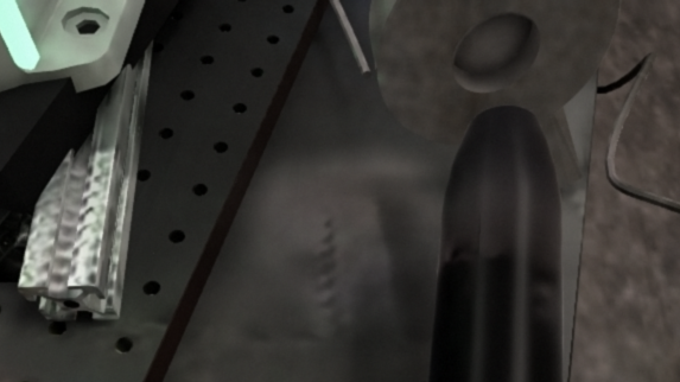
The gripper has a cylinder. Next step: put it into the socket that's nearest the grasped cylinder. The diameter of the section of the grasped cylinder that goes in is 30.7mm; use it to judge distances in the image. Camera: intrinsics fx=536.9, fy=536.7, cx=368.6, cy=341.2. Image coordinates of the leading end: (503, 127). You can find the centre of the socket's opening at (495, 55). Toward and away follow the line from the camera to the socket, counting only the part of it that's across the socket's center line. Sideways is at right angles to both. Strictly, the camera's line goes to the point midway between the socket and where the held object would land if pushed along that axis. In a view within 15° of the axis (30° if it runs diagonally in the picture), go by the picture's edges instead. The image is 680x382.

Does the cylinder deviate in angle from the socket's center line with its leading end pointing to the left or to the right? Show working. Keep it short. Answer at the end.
Leading end at (503, 127)
50 mm back along its center line: (498, 254)
If it were straight, that would be at (539, 243)
The difference has a component of 42.0 px to the left
At about 3.28 px/mm, that's 42.0 / 3.28 = 12.8 mm
Its rear end leans asin(12.8 / 50) = 15° that way, so its leading end points to the right
So: right
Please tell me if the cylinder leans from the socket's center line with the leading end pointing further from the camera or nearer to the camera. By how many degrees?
nearer, 1°
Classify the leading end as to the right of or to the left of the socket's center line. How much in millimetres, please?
left, 4.9 mm
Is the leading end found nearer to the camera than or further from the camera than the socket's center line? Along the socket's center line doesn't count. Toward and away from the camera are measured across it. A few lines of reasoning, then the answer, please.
Leading end at (503, 127), socket at (495, 55)
Gap along the axis ≈ 24.2 mm
Pushed straight in, it lands at (488, 80)
Its miss has a component of 19.6 px further from the camera
Scale that way ≈ 2.19 px/mm
Offset = 19.6 / 2.19 = 8.9 mm
So: further
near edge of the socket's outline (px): (484, 18)
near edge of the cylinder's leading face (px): (494, 103)
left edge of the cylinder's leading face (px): (468, 135)
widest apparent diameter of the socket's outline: 97 px
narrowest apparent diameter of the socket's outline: 70 px
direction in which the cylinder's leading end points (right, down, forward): [0.11, -0.94, 0.31]
